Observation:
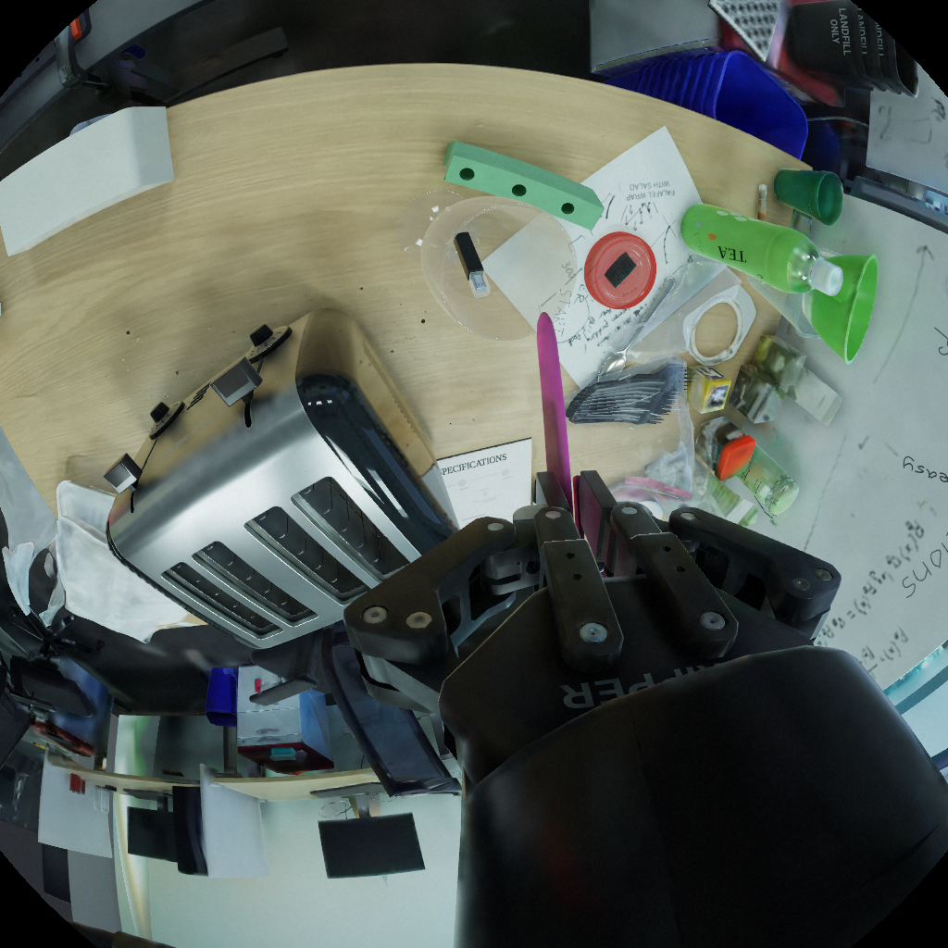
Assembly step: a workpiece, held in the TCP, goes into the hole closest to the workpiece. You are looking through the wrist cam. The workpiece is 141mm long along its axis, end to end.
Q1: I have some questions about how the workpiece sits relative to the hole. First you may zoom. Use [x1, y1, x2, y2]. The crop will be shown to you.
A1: [410, 140, 670, 400]
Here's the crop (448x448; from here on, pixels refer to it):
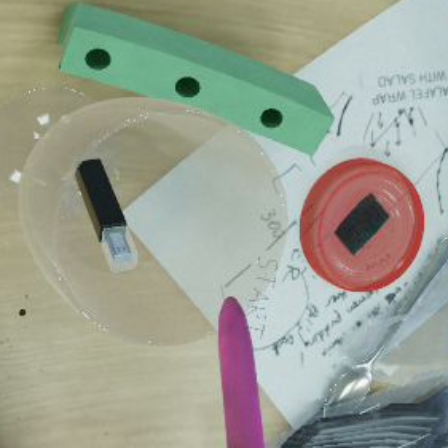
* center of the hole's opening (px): x=187, y=87
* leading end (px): x=230, y=297
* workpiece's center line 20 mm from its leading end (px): x=236, y=352
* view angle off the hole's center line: 22°
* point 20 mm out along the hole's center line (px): x=191, y=102
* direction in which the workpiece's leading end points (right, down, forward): [-0.01, -0.96, 0.29]
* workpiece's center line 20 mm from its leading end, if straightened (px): x=238, y=341

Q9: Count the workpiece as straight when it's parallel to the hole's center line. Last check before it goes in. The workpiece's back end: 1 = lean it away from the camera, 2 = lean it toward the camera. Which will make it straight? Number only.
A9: 2

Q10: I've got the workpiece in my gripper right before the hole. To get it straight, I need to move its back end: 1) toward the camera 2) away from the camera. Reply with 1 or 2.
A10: 1

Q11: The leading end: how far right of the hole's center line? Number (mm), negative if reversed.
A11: -0.4

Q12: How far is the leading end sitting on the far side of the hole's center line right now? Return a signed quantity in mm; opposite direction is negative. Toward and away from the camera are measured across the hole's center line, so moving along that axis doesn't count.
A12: +2.1

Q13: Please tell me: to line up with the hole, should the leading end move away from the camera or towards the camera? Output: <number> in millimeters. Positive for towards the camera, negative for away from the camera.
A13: +2.1
